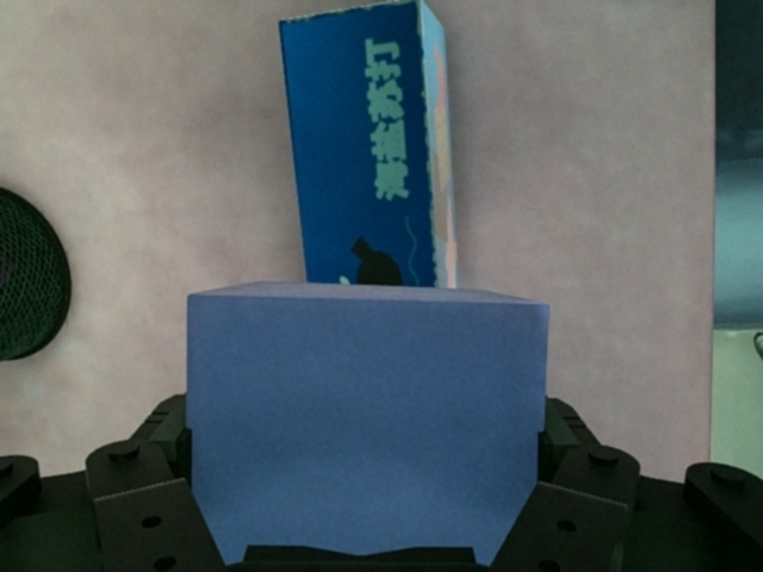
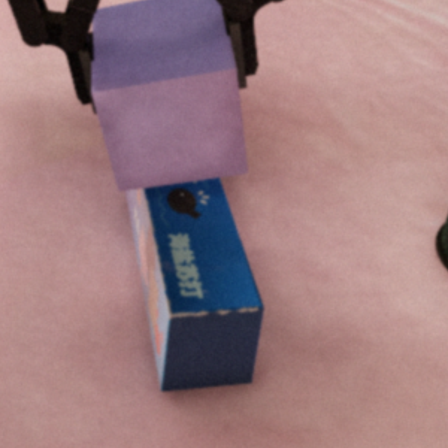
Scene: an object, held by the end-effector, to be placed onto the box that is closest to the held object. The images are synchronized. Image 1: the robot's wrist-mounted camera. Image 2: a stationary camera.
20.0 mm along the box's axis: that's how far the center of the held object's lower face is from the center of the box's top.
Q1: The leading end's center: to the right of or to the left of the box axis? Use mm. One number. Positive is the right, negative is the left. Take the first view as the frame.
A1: 1.5

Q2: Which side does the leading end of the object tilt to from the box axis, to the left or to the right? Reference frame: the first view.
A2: Left

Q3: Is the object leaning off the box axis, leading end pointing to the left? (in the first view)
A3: Yes

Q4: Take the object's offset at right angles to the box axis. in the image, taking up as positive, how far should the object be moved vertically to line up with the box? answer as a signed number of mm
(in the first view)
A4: +12.6 mm

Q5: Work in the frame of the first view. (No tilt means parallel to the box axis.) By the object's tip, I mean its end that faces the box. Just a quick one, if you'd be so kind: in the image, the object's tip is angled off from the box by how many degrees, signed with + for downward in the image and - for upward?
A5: +10.3°

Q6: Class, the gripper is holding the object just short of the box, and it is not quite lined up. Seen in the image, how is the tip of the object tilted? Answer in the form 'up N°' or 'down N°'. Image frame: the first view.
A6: down 10.3°

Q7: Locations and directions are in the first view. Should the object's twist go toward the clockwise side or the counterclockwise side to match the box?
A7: counterclockwise

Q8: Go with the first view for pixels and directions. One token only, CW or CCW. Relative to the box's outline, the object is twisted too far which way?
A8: CW
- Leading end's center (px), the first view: [367, 399]
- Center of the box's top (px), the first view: [376, 341]
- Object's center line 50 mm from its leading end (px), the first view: [364, 448]
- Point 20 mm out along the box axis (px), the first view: [362, 360]
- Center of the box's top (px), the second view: [181, 180]
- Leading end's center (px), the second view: [179, 138]
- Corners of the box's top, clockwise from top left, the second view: [121, 90], [190, 87], [265, 307], [168, 313]
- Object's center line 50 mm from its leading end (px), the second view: [165, 68]
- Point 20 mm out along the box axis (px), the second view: [183, 150]
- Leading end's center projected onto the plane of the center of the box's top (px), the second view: [177, 167]
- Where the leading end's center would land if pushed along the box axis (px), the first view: [380, 377]
